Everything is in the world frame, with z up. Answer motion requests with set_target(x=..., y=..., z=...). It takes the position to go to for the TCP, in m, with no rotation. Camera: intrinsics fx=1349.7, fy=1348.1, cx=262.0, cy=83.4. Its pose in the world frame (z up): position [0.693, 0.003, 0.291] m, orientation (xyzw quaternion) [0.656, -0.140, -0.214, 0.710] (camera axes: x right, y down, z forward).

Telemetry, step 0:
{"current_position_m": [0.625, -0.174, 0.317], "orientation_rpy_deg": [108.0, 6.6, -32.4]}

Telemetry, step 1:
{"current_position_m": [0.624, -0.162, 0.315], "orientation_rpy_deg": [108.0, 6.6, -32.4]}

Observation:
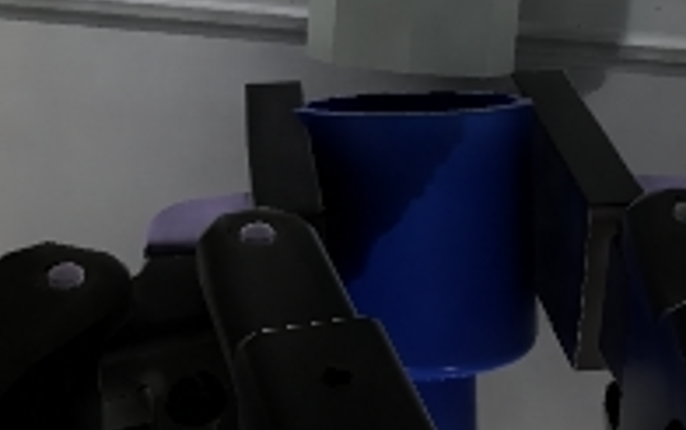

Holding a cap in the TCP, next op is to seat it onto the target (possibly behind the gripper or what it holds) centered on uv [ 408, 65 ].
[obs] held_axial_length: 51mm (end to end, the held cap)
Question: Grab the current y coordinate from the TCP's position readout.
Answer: -0.162 m
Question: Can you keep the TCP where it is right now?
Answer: set_target(x=0.624, y=-0.162, z=0.315)
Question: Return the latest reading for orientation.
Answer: [108.0, 6.6, -32.4]
